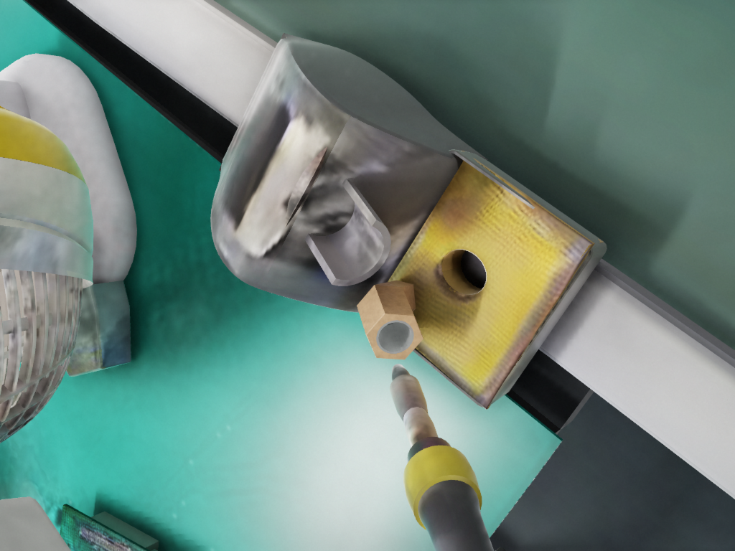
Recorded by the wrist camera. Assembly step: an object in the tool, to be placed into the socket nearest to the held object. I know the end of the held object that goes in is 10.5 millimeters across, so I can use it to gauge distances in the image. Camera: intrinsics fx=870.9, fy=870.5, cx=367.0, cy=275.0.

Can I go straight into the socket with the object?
Not yet. Swing the object's back end 5° away from the camera, pivoting on its leading end. Move the object 0.3 cm right. Then guide it straight in.
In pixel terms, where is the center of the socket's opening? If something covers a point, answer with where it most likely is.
(395, 337)
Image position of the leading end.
(397, 366)
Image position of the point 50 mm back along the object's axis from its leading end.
(423, 439)
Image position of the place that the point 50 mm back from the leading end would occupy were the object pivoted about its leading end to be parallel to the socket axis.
(427, 451)
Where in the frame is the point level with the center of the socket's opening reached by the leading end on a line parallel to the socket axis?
(387, 339)
